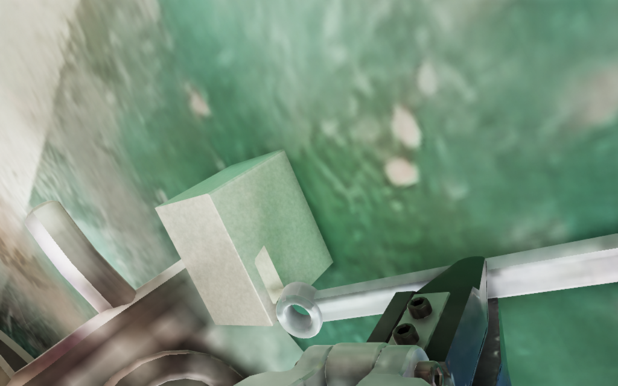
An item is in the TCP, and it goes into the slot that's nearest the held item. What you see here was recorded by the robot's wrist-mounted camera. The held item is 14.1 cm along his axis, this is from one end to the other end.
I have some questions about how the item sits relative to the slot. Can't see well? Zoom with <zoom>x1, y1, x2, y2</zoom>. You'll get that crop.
<zoom>180, 146, 420, 386</zoom>
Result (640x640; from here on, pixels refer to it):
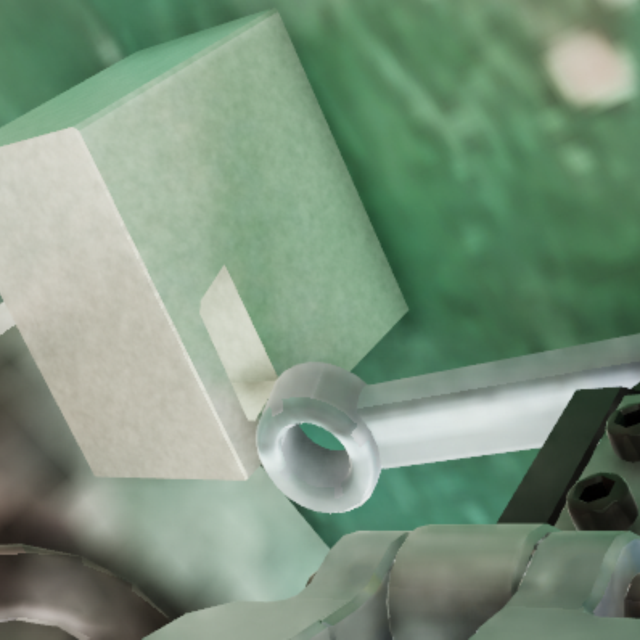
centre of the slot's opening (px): (237, 344)
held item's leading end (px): (267, 450)
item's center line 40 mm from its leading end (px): (526, 410)
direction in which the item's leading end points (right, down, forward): [-0.85, 0.25, 0.47]
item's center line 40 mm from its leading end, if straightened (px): (501, 451)
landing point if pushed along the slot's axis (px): (256, 450)
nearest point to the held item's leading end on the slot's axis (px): (247, 343)
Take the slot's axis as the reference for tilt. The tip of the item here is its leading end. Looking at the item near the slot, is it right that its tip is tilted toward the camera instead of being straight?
Yes
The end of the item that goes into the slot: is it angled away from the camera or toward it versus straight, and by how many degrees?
Toward the camera, 11°
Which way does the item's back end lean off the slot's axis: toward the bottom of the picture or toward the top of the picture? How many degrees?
up, 7°
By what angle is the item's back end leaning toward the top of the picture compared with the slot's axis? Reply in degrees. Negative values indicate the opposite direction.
7
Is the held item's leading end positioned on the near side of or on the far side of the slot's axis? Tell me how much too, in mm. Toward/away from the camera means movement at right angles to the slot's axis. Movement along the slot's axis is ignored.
far side, 3 mm
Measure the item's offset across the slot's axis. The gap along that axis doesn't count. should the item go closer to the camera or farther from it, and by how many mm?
closer to the camera, 3 mm
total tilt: 13°
